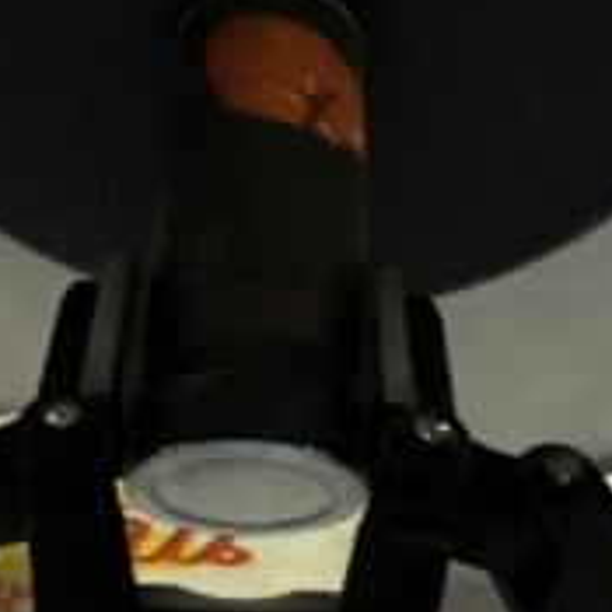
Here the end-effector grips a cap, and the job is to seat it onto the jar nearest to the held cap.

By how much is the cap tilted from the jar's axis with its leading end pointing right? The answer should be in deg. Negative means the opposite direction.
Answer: 0
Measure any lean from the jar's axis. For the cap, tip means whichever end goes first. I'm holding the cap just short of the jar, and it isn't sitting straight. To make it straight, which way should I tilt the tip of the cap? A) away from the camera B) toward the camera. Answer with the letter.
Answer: A
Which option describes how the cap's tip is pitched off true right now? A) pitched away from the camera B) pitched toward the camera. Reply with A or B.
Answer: B
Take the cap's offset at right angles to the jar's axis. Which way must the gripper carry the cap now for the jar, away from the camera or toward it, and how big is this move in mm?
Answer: Away from the camera, 2.2 mm.
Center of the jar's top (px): [253, 399]
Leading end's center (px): [247, 426]
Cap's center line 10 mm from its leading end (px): [245, 480]
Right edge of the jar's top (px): [368, 403]
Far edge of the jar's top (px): [250, 455]
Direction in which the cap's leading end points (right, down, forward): [0.02, -0.92, 0.40]
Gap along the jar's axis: 6.9 mm
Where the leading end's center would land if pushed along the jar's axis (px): [249, 392]
